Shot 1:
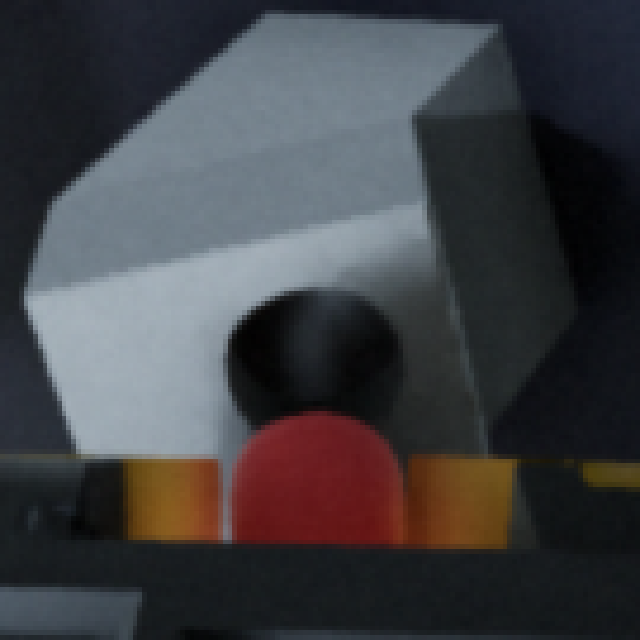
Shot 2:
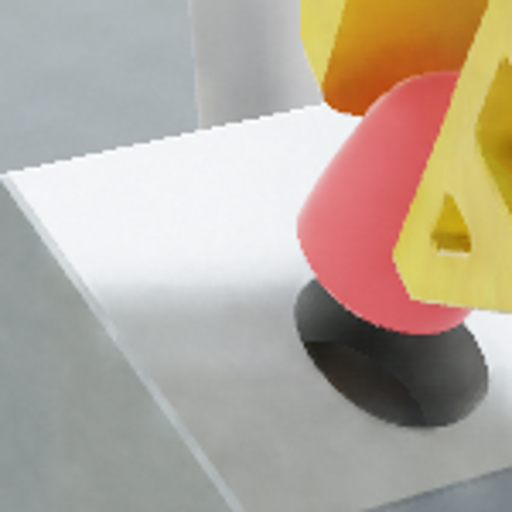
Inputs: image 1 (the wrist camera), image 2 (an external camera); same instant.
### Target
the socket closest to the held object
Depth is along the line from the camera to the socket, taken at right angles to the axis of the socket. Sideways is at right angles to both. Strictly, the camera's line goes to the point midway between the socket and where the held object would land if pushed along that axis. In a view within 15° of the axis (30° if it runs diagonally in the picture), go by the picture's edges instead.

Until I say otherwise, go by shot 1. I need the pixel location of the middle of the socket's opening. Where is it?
[314, 369]
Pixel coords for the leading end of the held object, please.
[317, 485]
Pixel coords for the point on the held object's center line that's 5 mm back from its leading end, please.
[317, 513]
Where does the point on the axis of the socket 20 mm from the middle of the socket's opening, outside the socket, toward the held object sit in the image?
[316, 475]
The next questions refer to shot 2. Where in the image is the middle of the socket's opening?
[392, 345]
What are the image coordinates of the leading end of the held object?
[384, 262]
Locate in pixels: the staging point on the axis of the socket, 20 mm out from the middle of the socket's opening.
[498, 188]
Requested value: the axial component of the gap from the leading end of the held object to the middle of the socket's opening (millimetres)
10.9 mm
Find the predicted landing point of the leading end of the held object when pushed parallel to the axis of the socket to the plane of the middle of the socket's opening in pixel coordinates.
[328, 347]
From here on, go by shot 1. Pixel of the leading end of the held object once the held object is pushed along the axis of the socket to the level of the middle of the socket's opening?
[316, 427]
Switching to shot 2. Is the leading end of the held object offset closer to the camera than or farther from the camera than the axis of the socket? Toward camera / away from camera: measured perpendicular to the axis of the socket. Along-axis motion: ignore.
Closer
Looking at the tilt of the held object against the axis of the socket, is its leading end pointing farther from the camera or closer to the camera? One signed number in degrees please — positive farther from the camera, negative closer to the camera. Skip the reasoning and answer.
-1
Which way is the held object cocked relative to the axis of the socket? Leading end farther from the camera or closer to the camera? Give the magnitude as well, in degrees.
Closer, 1°
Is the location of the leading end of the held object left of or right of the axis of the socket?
Left
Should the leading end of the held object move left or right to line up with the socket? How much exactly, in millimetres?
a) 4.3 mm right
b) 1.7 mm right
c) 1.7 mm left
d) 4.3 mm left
a
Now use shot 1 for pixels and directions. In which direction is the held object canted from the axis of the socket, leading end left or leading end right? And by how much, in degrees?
Right, 1°
